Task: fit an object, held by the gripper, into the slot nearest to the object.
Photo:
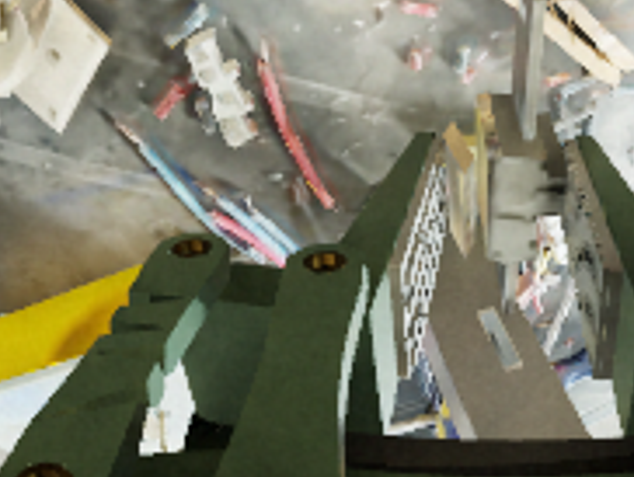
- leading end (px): (503, 291)
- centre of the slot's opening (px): (499, 338)
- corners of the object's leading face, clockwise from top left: (495, 270), (503, 269), (512, 314), (504, 315)
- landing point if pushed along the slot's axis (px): (500, 329)
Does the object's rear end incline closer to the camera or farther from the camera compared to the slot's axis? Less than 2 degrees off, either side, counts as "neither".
farther
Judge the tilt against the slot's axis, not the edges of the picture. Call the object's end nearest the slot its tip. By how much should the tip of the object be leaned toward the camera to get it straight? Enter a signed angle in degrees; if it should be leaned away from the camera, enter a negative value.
-6°
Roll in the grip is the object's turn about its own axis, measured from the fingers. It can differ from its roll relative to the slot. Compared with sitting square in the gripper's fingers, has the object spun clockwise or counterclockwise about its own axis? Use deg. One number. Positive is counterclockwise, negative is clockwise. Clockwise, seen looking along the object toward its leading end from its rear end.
9
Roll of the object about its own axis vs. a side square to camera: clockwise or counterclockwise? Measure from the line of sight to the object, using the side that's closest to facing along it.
counterclockwise
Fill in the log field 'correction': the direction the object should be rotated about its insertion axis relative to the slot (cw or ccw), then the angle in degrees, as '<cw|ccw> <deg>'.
ccw 14
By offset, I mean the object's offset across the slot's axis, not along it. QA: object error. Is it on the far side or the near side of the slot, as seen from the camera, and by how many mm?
Far side, 3.5 mm
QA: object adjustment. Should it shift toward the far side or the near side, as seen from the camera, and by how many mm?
Near side, 3.5 mm
